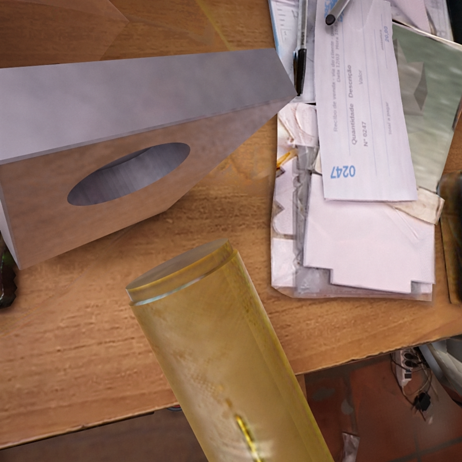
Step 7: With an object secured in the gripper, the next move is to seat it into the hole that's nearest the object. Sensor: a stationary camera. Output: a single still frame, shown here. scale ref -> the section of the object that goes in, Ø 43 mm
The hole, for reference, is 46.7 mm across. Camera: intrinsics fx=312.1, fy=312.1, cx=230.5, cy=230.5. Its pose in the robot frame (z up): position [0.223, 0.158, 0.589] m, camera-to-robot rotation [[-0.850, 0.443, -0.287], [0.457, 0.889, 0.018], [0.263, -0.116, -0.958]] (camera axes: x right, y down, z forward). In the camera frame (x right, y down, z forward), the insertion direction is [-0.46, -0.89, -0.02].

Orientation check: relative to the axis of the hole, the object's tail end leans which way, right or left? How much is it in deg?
left, 2 degrees

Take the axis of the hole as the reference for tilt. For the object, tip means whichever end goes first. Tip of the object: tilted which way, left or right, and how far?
2° to the right
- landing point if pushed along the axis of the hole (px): (133, 175)

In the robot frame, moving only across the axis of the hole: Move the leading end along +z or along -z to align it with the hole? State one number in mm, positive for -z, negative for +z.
+0.8
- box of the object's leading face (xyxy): [125, 238, 228, 289]
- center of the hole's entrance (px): (132, 176)
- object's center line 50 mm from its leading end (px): (234, 378)

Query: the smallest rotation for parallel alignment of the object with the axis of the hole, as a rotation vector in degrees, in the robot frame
[6, 0, 1]
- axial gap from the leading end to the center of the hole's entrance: 35.2 mm

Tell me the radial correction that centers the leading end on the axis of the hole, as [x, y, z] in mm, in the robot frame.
[0.2, 0.0, -0.8]
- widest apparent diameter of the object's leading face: 113 px
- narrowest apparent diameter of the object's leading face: 14 px

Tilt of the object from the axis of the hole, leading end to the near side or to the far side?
near side

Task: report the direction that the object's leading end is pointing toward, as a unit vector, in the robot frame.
[-0.02, -0.99, 0.10]
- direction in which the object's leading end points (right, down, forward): [-0.41, -0.90, -0.11]

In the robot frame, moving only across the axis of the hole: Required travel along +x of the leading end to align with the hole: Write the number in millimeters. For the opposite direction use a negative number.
+0.2
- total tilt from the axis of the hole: 6 degrees
